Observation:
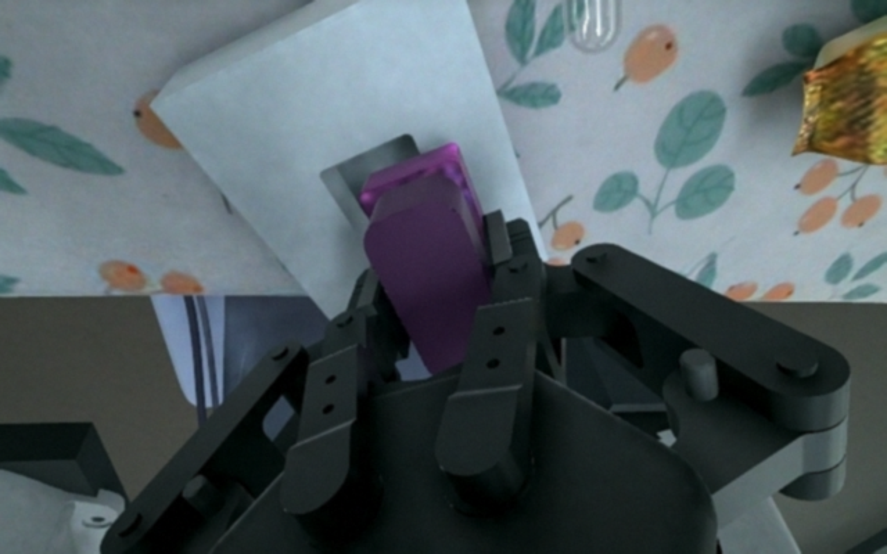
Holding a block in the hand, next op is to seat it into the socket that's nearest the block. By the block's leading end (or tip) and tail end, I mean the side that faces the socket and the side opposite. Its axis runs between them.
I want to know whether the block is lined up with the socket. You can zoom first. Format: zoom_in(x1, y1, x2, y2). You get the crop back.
zoom_in(290, 50, 610, 370)
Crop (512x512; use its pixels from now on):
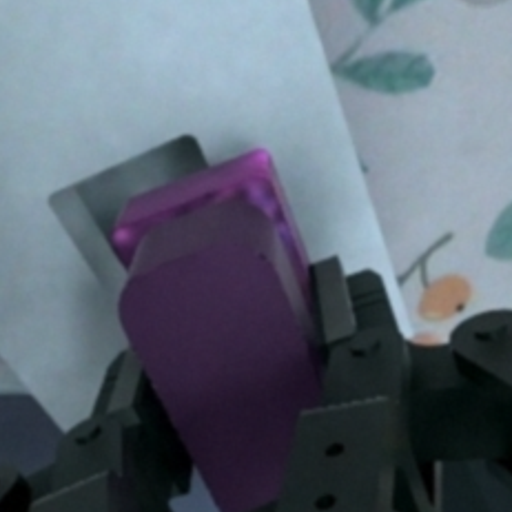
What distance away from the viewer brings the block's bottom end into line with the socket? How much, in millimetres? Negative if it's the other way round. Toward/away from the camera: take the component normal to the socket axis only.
0.3
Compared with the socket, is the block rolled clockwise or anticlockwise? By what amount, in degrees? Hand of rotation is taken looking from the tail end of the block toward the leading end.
1° clockwise
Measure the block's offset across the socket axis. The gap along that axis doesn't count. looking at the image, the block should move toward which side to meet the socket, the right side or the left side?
the left side
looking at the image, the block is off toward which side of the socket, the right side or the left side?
the right side
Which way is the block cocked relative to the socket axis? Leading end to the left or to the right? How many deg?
8° right
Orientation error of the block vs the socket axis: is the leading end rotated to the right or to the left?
right
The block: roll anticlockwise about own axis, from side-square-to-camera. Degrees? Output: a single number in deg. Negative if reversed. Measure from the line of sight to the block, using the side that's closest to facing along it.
23
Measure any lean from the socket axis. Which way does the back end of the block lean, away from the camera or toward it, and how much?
Toward the camera, 12 degrees.
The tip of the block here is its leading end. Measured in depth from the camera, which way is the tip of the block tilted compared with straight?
Away from the camera
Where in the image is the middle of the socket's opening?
(182, 280)
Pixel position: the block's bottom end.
(248, 303)
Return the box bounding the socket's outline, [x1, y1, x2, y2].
[43, 130, 294, 395]
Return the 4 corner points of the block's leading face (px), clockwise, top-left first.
(121, 200), (266, 144), (359, 393), (233, 432)
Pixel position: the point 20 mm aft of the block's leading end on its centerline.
(247, 347)
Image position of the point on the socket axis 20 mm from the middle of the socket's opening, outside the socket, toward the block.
(189, 331)
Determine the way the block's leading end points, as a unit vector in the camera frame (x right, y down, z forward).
[0.02, -0.51, 0.86]
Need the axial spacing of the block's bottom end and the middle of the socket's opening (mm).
14.5
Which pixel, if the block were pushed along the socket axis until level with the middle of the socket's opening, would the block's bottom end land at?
(239, 268)
